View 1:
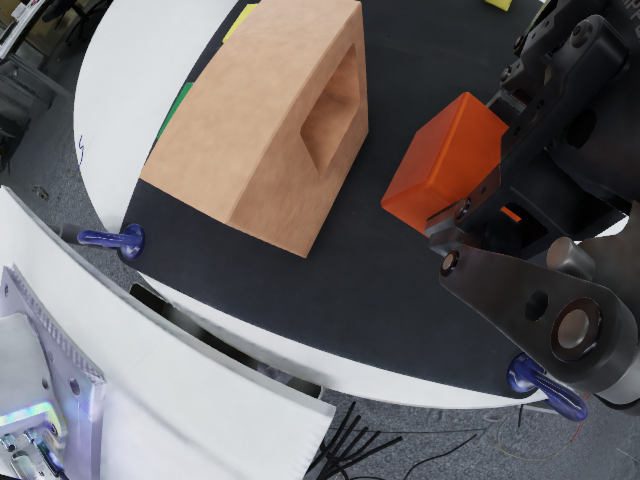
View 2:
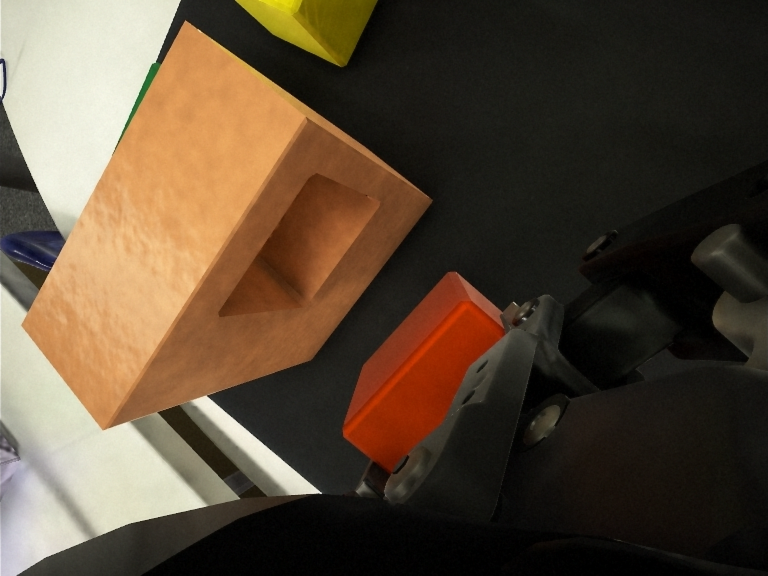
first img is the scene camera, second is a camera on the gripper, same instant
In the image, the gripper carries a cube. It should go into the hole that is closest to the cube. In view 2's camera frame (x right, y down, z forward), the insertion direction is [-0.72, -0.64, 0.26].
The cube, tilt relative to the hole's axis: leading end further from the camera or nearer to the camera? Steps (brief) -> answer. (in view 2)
If it were straight, the cube would be seen about 81° from end-on
It's seen about 100° from end-on
Its tail end leans 100 - 81 = 19° further from the camera, so its leading end points nearer to the camera
Final answer: nearer

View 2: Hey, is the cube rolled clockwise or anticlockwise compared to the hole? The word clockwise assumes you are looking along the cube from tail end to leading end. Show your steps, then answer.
Across its leading end, its midline runs from (351, 394) to (456, 280)
Matched to the hole, that would run from (352, 392) to (456, 281)
So it's rolled about 3° clockwise
Final answer: clockwise

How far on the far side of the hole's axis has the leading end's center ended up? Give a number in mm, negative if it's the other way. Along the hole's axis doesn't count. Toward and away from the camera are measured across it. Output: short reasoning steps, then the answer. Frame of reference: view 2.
View 2: leading end at (402, 339), hole at (308, 253)
View 1: leading end at (420, 150), hole at (336, 114)
Let g be the gap along the axis, d the offset away from view 2's camera, and s the offset downward in view 2
s ≈ 0.2 mm
In view 2 it looks 38.4 mm out along the axis: 0.91 g + 0.42 d = 38.4
In view 1 it looks 1.8 mm across the axis (down is positive): 0.72 d + 0.69 s = 1.8
Solving: g = 41.1 mm, d = 2.3 mm
Final answer: 2.3

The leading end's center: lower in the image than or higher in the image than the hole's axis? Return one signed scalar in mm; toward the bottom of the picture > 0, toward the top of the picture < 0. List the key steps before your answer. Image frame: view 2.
Leading end at (402, 339), hole at (308, 253)
Gap along the axis ≈ 41.3 mm
Pushed straight in, it lands at (310, 255)
Its miss has a component of 0.8 px toward the bottom of the picture
Scale that way ≈ 3.06 px/mm
Offset = 0.8 / 3.06 = 0.3 mm
Final answer: 0.3
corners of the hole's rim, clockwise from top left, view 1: (354, 40), (360, 104), (321, 179), (298, 131)
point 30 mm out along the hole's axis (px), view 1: (397, 136)
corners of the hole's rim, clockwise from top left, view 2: (313, 171), (382, 202), (305, 307), (214, 317)
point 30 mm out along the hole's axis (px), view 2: (374, 313)
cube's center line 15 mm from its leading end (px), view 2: (438, 370)
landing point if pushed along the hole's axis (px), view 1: (336, 118)

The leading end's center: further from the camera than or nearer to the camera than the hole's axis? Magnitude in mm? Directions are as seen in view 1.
1.4 mm further

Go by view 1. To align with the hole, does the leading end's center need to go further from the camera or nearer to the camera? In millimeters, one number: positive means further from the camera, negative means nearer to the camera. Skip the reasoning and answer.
-1.4
